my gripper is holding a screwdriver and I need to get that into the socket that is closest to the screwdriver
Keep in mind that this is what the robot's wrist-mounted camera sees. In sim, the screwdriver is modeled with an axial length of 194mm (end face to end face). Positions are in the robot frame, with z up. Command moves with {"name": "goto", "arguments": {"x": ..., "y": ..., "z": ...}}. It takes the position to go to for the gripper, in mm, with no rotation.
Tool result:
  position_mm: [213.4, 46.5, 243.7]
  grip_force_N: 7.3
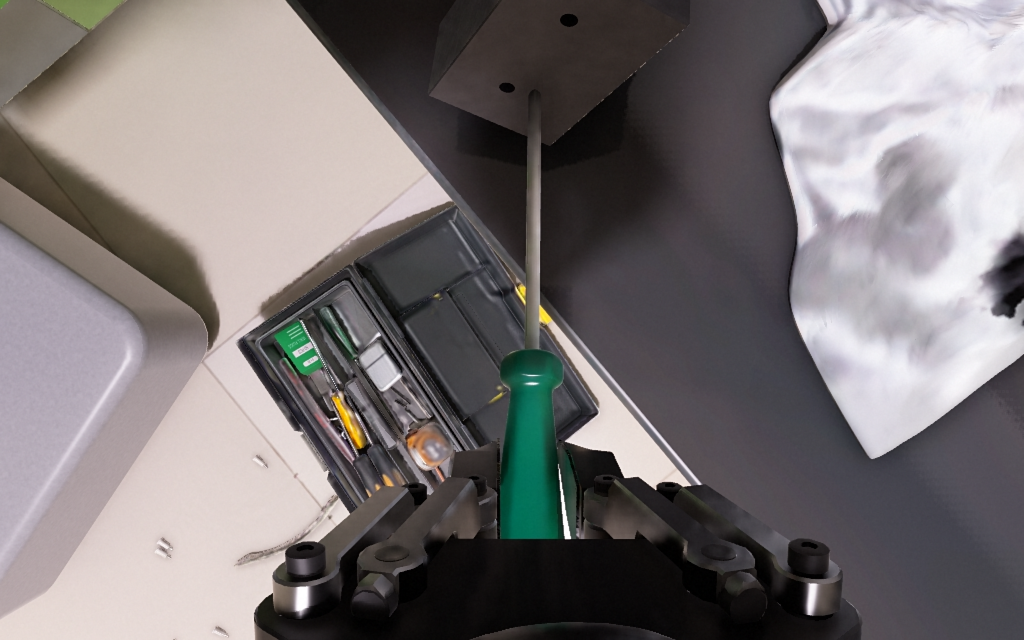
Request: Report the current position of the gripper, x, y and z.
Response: [213.4, 46.5, 243.7]
